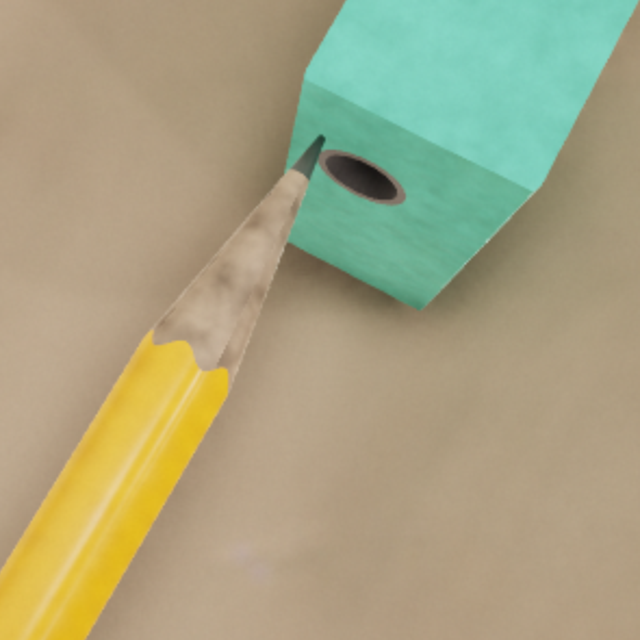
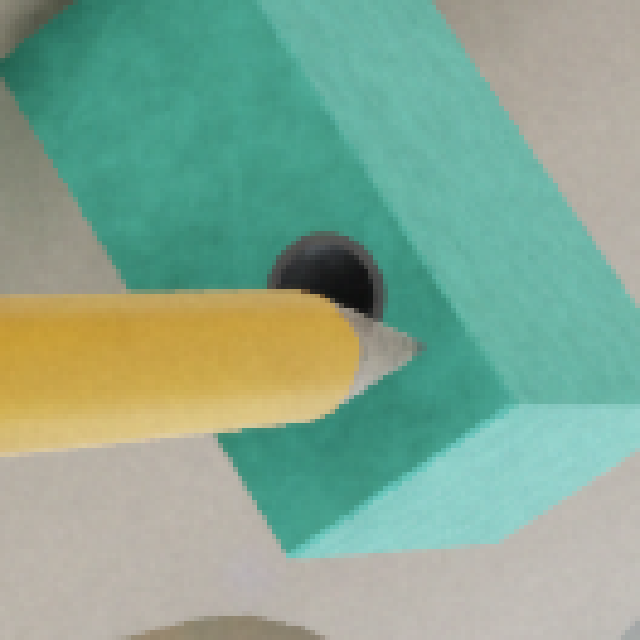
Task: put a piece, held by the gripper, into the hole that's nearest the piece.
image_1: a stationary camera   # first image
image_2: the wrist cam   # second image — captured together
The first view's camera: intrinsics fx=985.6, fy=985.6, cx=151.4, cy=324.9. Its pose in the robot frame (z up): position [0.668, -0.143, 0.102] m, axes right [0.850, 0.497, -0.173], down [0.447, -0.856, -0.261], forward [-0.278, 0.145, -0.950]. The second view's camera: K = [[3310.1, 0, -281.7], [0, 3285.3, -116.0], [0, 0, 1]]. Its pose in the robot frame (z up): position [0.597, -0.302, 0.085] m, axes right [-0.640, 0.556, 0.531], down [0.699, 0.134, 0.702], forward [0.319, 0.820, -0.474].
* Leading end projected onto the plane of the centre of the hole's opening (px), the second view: (427, 347)
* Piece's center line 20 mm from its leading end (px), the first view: (187, 362)
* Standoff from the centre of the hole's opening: 0.8 mm
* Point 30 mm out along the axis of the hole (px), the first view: (176, 508)
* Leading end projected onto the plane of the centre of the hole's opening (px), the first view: (328, 126)
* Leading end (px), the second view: (421, 346)
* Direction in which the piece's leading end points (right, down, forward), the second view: [0.52, 0.10, 0.85]

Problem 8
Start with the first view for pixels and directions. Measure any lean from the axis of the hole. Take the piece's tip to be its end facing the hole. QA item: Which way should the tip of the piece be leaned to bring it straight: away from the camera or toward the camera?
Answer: The tip should be leaned 3° toward the camera.

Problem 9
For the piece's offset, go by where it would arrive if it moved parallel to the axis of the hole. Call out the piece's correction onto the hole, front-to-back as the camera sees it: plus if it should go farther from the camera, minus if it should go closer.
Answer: +5.9 mm

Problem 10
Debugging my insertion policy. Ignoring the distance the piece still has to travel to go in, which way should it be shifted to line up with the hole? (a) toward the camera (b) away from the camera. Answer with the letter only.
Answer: b
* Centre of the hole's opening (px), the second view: (325, 295)
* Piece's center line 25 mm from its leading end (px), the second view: (262, 357)
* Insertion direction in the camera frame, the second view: [0.56, 0.13, 0.82]
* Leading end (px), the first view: (322, 136)
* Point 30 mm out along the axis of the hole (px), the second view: (98, 278)
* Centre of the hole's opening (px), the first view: (360, 178)

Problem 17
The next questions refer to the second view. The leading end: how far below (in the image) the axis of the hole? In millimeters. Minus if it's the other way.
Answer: 2.7

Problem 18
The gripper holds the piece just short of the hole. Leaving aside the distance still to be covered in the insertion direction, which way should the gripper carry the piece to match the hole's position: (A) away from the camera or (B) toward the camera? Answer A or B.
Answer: A
